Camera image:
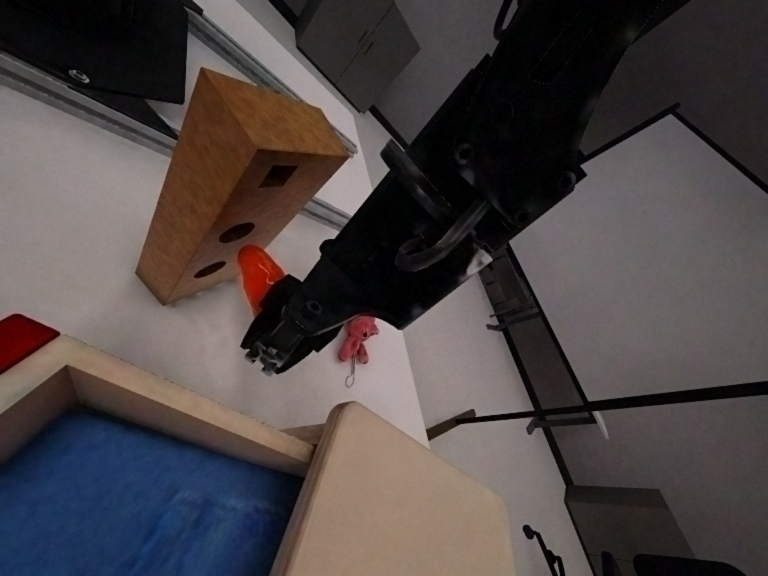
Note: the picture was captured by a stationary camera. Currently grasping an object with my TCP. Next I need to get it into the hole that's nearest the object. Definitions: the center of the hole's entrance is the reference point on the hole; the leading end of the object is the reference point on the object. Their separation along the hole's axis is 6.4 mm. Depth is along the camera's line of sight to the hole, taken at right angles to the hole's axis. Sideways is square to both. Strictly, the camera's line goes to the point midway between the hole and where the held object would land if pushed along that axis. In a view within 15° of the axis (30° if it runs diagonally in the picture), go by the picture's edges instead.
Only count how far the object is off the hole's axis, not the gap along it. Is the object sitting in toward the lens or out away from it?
out

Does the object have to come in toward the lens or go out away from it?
in

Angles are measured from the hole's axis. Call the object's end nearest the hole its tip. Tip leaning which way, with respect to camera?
Toward the camera.

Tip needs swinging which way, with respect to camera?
Away from the camera.

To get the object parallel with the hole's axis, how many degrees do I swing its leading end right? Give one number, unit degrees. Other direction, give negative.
-8

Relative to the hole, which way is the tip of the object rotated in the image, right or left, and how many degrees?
Right, 8 degrees

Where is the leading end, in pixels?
(245, 245)

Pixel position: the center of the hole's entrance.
(237, 232)

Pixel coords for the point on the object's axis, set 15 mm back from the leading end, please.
(260, 271)

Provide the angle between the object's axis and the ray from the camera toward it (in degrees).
80

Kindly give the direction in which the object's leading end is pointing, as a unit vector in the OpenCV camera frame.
[-0.40, -0.89, -0.19]

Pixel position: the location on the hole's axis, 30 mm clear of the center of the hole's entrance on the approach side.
(273, 281)

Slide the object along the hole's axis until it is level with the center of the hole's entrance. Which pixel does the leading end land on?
(238, 235)

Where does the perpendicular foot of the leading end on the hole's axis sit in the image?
(245, 243)

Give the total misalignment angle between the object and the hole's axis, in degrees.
10
